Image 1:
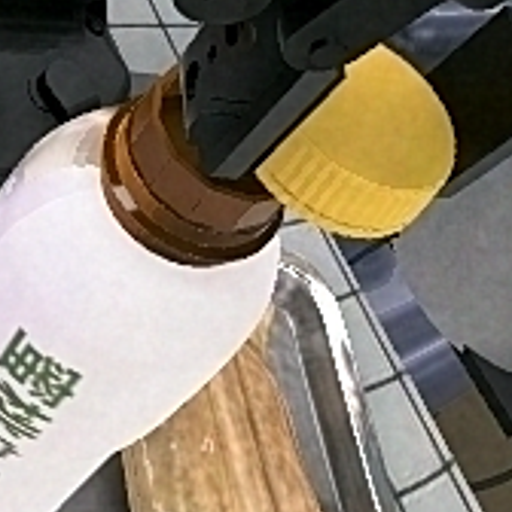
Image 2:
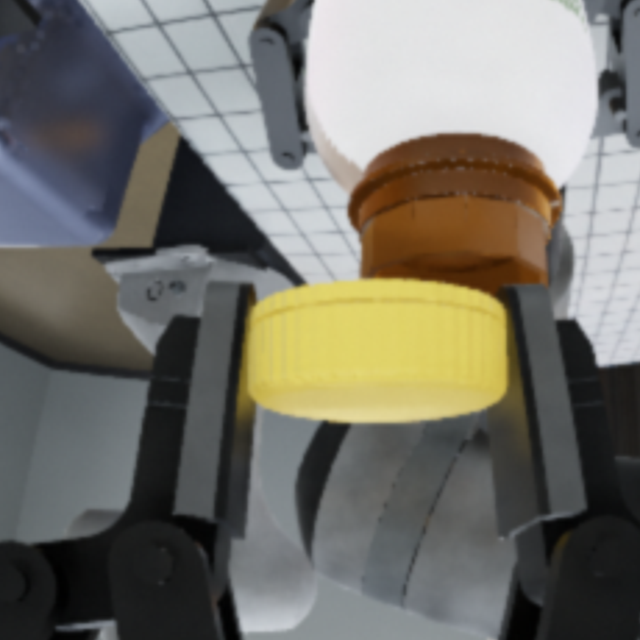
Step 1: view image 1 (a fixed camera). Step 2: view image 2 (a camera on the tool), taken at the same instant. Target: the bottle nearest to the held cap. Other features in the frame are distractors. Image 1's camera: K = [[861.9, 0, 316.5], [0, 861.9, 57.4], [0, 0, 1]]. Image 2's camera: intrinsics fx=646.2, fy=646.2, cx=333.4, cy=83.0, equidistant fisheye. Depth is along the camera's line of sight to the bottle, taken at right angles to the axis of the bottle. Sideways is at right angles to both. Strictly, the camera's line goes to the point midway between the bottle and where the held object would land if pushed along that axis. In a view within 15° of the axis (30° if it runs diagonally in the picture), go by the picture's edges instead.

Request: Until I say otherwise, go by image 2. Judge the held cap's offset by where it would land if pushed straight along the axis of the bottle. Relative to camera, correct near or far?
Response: Far
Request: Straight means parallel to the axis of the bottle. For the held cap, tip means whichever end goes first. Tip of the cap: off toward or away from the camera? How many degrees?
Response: Toward, 2°
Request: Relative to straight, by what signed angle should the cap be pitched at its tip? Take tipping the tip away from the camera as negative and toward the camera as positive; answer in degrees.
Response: -2°
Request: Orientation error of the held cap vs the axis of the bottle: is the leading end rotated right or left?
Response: left
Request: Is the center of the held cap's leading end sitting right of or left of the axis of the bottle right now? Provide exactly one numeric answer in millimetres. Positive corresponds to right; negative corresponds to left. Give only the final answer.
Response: -13
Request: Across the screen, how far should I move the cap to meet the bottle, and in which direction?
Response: 13 mm to the right
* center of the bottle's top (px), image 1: x=233, y=126
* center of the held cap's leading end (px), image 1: x=332, y=147
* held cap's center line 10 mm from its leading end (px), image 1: x=358, y=114
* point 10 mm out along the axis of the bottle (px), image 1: x=258, y=94
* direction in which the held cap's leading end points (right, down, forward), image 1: [-0.47, 0.66, 0.59]
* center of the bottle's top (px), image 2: x=455, y=290
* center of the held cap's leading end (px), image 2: x=377, y=321
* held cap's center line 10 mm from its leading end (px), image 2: x=377, y=382
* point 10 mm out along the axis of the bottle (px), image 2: x=454, y=343
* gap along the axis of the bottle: 10 mm
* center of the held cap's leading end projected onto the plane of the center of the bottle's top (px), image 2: x=380, y=264
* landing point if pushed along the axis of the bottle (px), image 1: x=304, y=176
